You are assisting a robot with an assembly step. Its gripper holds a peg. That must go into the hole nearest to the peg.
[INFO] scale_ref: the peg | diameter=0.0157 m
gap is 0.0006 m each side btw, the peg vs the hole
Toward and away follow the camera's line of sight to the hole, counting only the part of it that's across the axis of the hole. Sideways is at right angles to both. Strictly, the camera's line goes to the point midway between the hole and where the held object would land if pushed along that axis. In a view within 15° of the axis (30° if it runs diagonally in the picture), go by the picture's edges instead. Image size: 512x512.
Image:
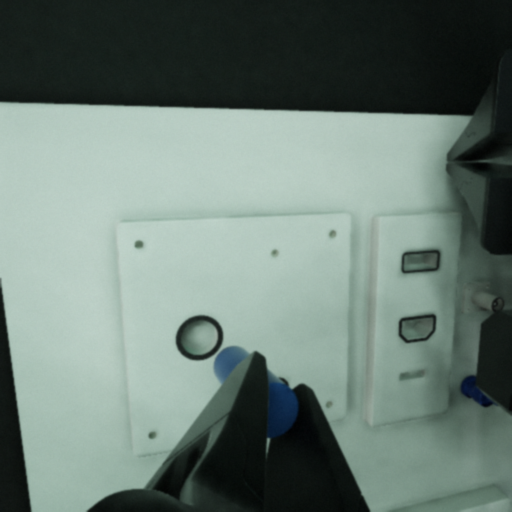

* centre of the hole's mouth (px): x=199, y=338
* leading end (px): x=232, y=365
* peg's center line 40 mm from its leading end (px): x=263, y=400
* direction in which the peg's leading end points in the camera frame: [-0.29, -0.01, 0.96]
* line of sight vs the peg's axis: 20 degrees
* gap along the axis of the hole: 32.4 mm
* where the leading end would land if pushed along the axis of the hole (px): x=217, y=336
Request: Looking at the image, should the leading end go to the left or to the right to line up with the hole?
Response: left
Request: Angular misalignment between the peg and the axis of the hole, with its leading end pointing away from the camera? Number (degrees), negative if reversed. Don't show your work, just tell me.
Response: 8
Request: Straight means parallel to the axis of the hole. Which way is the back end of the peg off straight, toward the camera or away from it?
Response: Toward the camera, by 8°.
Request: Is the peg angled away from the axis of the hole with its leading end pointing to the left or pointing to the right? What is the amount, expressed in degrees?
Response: left, 5 degrees
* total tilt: 9 degrees
